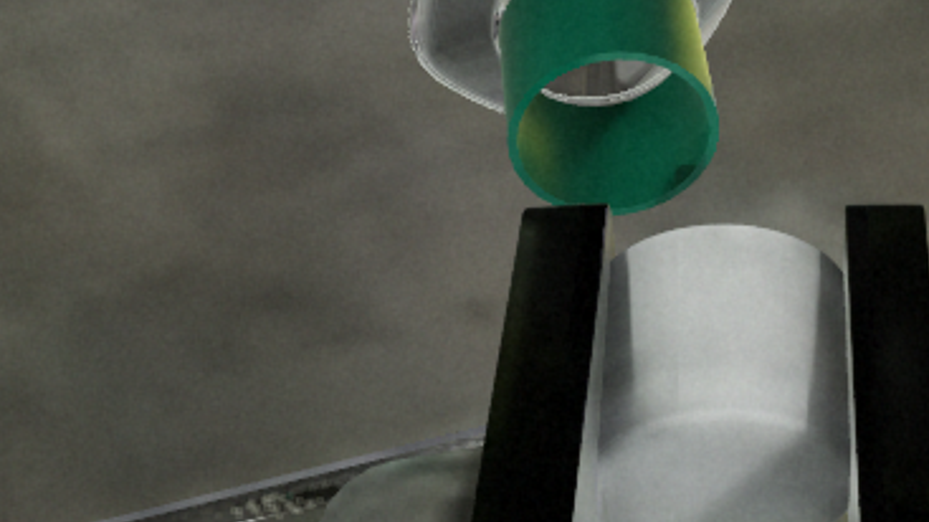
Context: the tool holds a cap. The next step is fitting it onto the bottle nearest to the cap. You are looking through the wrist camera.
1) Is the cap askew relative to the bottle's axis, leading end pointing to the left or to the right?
Right
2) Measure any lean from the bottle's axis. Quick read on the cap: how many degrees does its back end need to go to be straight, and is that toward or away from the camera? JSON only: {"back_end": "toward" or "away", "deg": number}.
{"back_end": "toward", "deg": 8.7}
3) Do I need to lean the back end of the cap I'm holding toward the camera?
Yes.
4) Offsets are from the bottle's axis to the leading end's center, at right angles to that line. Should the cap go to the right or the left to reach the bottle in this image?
The left
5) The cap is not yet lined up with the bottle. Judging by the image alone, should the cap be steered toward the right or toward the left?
Toward the left
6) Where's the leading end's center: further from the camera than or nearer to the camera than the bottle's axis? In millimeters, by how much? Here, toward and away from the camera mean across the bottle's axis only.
Further, 2.7 mm
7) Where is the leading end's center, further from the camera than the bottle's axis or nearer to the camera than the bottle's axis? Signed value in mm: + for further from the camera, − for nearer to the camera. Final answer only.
2.7
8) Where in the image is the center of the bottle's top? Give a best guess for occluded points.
(614, 136)
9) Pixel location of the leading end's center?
(721, 303)
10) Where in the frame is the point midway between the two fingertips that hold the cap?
(724, 301)
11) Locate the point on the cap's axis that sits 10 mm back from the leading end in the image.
(722, 400)
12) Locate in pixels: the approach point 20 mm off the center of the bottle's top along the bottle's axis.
(636, 282)
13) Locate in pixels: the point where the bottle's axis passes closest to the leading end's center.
(638, 296)
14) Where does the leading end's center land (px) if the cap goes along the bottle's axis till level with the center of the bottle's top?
(689, 145)
